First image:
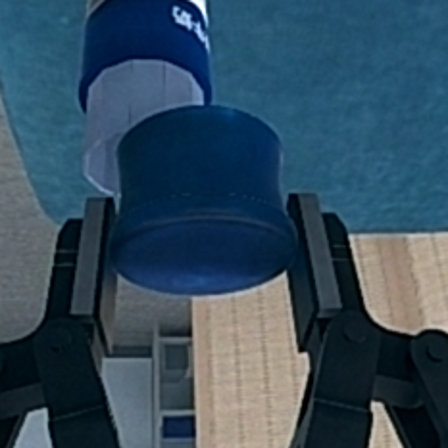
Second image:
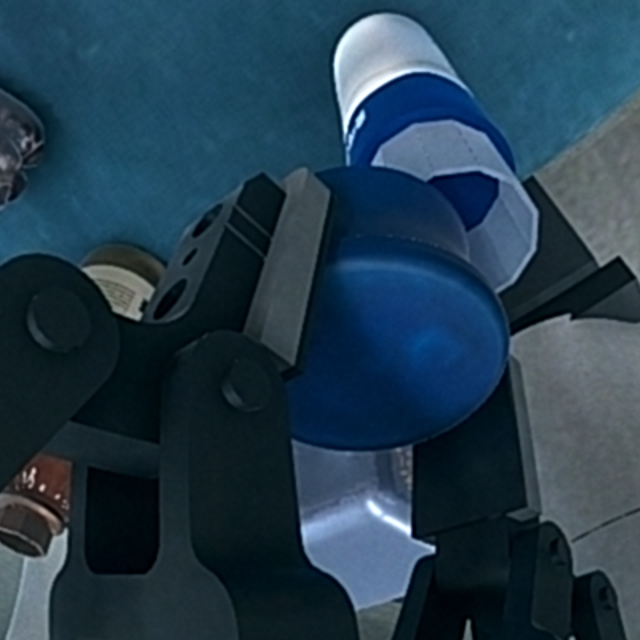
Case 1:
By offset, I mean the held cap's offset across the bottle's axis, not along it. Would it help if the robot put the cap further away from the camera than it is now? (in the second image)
Yes

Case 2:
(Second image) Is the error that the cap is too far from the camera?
No

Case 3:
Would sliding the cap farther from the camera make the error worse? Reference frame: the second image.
No

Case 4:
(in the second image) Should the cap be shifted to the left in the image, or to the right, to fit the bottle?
It should be shifted to the right.

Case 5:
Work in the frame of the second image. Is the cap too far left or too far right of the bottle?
left

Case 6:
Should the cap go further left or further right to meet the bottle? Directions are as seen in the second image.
right
